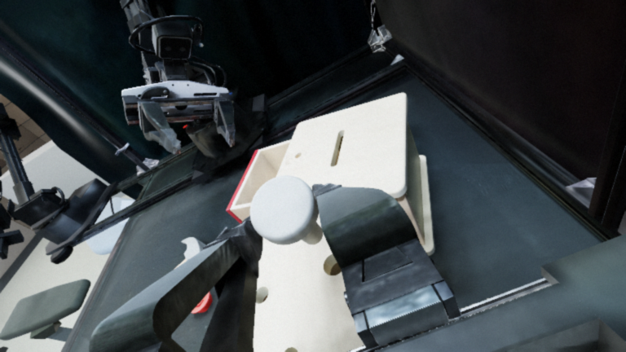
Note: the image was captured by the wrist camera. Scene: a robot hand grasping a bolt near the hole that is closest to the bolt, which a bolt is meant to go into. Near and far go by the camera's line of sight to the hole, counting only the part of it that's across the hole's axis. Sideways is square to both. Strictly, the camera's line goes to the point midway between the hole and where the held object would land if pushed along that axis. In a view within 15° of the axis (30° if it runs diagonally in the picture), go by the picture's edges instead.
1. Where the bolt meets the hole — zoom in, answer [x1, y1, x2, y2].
[250, 150, 390, 290]
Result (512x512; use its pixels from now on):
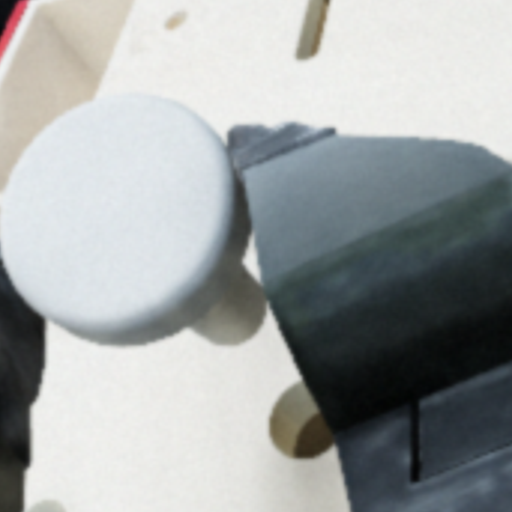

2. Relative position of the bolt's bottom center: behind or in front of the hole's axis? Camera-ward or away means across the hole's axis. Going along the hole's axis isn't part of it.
Behind

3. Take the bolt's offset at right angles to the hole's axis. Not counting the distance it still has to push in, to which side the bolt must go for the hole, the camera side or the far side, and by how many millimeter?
To the camera side, 8.3 mm.

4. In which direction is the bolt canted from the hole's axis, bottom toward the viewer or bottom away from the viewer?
Away

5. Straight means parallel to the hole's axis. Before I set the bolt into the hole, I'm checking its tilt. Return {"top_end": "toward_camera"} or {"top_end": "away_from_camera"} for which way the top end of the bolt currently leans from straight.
{"top_end": "toward_camera"}
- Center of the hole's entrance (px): (308, 417)
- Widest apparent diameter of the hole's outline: 89 px
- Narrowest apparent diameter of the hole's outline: 72 px
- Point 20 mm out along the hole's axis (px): (262, 363)
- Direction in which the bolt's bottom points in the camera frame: [0.29, 0.43, 0.86]
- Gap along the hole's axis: 26.9 mm
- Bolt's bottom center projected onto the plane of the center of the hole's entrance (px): (293, 382)
